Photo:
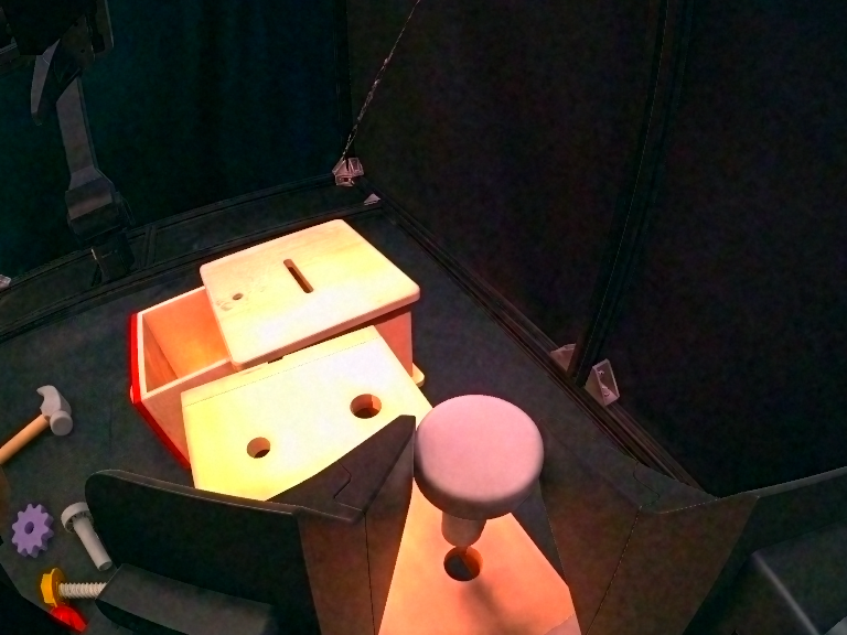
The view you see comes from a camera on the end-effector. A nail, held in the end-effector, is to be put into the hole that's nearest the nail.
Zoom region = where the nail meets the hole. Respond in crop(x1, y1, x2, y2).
crop(380, 410, 570, 600)
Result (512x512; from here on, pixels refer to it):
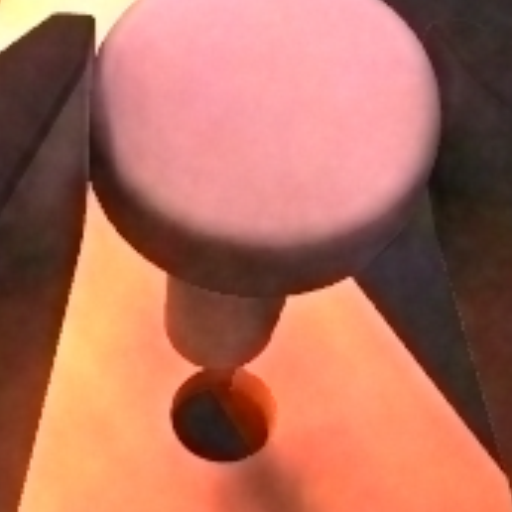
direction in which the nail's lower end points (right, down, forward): [-0.01, 0.78, 0.63]
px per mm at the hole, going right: 6.7
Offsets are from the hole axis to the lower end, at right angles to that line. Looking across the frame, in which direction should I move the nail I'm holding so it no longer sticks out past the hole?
To the right.
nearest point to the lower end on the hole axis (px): [242, 347]
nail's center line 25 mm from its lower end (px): [237, 237]
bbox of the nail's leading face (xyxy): [164, 273, 273, 371]
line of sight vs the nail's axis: 23°
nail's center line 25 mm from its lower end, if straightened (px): [235, 240]
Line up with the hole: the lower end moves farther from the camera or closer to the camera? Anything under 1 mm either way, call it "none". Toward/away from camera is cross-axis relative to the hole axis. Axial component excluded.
closer
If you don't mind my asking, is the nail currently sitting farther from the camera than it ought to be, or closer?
farther
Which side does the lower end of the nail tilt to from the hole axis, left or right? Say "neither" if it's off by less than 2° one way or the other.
neither
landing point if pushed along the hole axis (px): [203, 391]
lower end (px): [219, 321]
